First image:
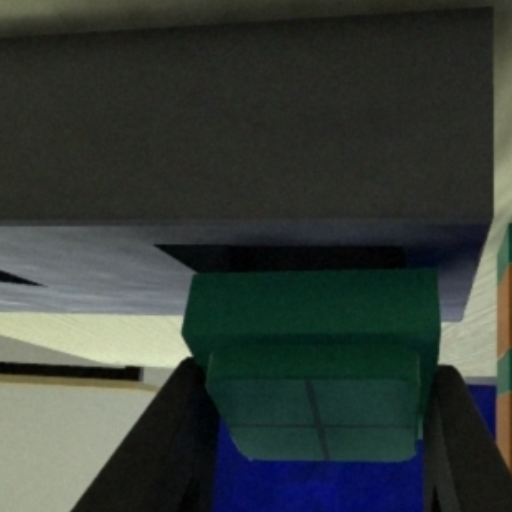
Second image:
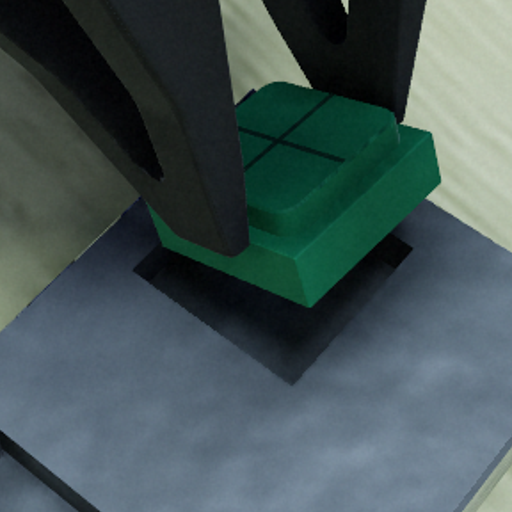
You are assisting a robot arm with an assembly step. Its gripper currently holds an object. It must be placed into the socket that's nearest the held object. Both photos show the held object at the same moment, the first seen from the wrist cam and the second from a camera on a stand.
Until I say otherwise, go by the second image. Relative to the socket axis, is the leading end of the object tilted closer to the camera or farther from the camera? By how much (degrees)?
16.7° closer
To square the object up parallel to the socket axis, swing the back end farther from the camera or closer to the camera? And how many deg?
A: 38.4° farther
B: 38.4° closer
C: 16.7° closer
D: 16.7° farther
C
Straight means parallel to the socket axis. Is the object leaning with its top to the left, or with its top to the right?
Top to the left
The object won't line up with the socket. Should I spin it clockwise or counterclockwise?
Spin it 2.5° counterclockwise.
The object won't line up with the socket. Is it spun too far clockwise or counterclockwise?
It's spun 2.5° too far clockwise.
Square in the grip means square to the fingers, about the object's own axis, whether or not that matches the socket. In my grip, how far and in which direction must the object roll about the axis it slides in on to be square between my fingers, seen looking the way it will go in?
3.9° clockwise
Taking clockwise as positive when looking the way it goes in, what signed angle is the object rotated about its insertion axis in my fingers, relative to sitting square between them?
-3.9°
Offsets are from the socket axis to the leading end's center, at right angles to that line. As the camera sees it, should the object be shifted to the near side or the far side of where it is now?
the near side
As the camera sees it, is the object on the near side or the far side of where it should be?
the far side
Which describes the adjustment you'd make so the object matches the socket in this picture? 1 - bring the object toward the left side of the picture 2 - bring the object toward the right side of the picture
1
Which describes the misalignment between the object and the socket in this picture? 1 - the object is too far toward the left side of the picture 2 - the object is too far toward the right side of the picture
2
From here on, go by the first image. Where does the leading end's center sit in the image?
(323, 335)
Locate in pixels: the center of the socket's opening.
(298, 272)
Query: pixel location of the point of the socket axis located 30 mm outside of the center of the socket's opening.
(286, 479)
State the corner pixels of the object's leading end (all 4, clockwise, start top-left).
(192, 273), (437, 267), (428, 385), (240, 385)
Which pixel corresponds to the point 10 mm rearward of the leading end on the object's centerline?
(320, 396)
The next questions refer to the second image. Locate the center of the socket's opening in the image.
(273, 259)
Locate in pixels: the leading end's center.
(299, 215)
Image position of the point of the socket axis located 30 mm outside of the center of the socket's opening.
(286, 145)
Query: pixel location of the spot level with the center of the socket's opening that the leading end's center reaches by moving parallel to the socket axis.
(295, 247)
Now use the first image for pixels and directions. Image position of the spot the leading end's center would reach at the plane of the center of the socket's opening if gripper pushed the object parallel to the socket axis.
(326, 275)
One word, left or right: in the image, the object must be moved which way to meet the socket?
left
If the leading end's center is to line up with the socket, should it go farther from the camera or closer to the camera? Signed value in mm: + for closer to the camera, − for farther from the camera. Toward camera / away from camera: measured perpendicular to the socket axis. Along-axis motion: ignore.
0.5
